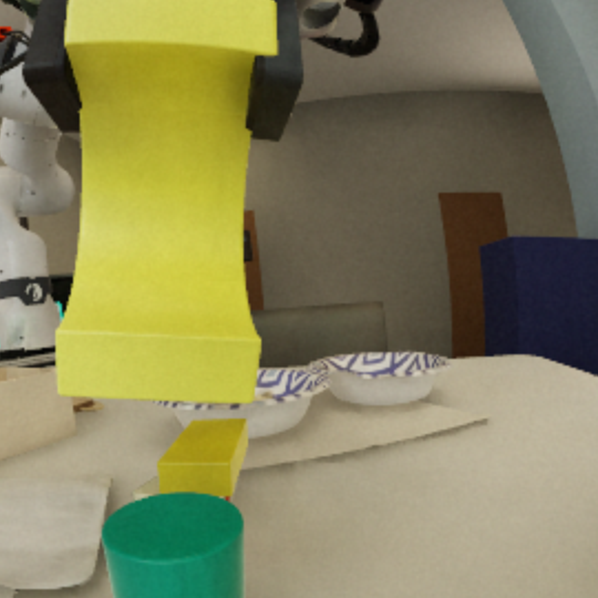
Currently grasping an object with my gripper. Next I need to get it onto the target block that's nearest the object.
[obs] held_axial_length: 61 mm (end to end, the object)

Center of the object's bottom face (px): (155, 367)
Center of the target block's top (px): (171, 520)
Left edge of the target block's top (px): (100, 526)
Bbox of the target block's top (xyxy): [100, 490, 242, 560]
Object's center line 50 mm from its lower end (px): (168, 81)
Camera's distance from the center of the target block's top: 8.2 cm
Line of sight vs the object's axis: 70°
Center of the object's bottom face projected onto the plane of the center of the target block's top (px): (171, 521)

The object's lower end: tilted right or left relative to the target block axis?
Left

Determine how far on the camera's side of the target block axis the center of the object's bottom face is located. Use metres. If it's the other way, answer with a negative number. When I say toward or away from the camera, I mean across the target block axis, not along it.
0.000

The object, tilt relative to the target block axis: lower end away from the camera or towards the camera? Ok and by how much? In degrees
Away, 13°

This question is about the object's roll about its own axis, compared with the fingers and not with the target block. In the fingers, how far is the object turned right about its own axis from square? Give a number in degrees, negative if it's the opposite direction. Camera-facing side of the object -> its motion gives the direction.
+7
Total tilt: 15°
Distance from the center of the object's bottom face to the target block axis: 0.000 m
